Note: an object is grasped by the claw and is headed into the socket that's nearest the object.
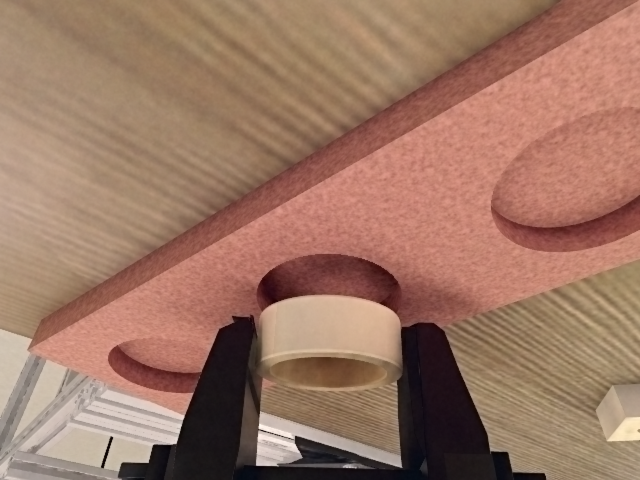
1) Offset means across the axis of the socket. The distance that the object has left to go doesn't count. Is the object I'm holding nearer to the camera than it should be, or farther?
It's nearer than it should be.
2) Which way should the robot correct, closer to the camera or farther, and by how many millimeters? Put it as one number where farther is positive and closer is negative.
+2.8 mm
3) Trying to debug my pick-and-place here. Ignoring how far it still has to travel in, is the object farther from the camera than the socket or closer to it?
Closer
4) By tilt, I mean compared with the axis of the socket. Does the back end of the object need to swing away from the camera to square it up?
No
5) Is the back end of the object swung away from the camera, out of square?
Yes
